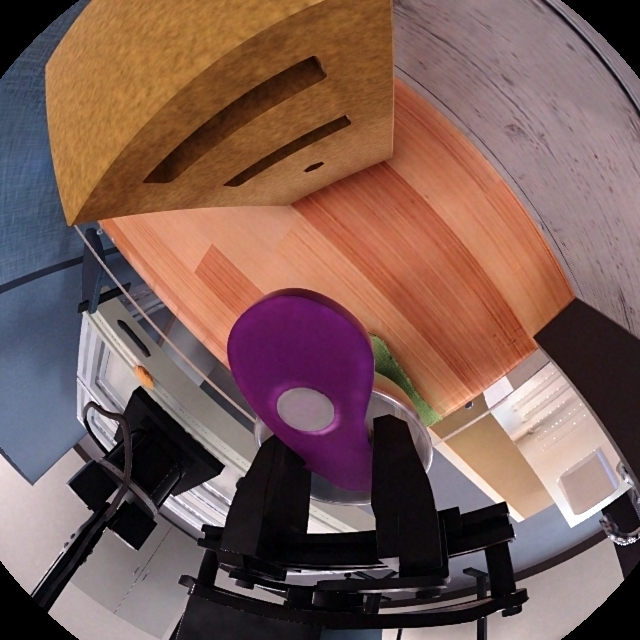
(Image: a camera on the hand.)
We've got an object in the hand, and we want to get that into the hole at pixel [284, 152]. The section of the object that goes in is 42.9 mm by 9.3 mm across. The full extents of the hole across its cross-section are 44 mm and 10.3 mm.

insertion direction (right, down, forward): [-0.42, -0.87, -0.25]

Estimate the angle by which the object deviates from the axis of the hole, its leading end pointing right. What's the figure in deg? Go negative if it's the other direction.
1
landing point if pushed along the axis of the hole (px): (208, 175)

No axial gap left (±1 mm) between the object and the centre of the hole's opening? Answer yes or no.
no
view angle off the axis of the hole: 70°
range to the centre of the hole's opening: 9.0 cm

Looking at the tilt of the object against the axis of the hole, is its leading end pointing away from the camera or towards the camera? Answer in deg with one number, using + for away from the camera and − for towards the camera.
-3

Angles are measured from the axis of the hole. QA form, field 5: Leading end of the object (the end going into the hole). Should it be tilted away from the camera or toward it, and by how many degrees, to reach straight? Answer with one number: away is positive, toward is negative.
3°
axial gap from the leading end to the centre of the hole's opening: 37.5 mm

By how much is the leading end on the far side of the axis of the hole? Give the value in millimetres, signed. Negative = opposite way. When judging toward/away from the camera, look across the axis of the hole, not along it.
-9.8

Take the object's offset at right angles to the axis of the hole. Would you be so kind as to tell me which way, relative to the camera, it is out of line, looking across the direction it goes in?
Toward the camera
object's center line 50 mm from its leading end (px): (335, 429)

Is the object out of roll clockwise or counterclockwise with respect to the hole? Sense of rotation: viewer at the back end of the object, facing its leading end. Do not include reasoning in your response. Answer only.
clockwise

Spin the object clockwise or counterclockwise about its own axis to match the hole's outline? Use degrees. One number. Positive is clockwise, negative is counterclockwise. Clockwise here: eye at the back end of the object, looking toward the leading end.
-6

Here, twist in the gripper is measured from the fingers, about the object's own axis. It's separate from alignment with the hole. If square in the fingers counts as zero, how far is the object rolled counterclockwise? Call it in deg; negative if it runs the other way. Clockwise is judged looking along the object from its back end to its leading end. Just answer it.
-3
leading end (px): (265, 296)
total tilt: 3°
